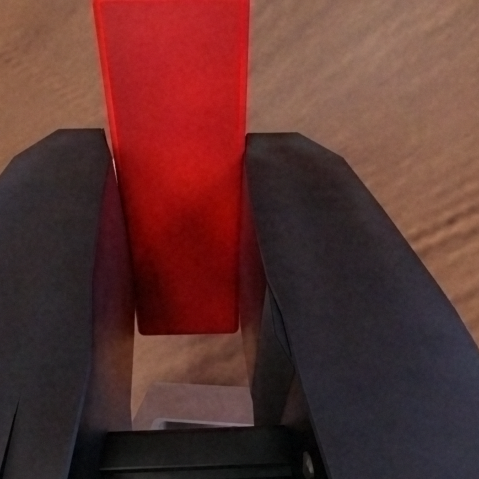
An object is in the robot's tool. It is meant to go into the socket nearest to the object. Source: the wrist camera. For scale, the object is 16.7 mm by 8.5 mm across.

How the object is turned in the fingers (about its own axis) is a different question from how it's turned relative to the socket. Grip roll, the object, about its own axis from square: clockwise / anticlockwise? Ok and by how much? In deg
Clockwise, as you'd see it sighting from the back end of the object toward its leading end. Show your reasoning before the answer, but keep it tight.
Across its leading end, its midline runs from (140, 320) to (237, 318)
Square in the fingers, that would run from (140, 321) to (237, 318)
So it's rolled about 1° clockwise
So: 1 degree clockwise
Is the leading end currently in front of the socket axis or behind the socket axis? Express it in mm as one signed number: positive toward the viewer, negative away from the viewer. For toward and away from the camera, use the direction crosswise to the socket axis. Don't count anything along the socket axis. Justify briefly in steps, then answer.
Leading end at (189, 319), socket at (200, 442)
Gap along the axis ≈ 26.7 mm
Pushed straight in, it lands at (198, 441)
Its miss has a component of 0.9 px away from the viewer
Scale that way ≈ 3.6 px/mm
Offset = 0.9 / 3.6 = 0.2 mm
So: -0.2
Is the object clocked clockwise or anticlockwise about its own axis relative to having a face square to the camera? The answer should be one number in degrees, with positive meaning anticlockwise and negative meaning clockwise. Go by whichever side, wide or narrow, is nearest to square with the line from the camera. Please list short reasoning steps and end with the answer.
Across its leading end, its midline runs from (140, 320) to (237, 318)
Square to the camera, that would run from (140, 322) to (237, 317)
So it's rolled about 3° clockwise
So: -3
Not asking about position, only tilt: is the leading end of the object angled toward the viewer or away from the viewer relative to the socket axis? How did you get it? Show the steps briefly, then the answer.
If it were straight, the object would be seen about 63° from end-on
It's seen about 48° from end-on
Its back end leans 63 - 48 = 15° toward the viewer, so its leading end points away from the viewer
So: away
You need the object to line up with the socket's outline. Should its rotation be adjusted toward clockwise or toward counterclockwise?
It should be adjusted toward clockwise.
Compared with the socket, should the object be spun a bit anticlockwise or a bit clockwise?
clockwise
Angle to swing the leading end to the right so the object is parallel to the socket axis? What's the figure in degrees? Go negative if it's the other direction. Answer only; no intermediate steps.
1
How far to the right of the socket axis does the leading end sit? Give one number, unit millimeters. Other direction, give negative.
-0.6
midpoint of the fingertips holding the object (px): (184, 199)
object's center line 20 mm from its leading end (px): (184, 218)
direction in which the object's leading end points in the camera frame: [0.00, 0.79, 0.61]
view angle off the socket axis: 48 degrees
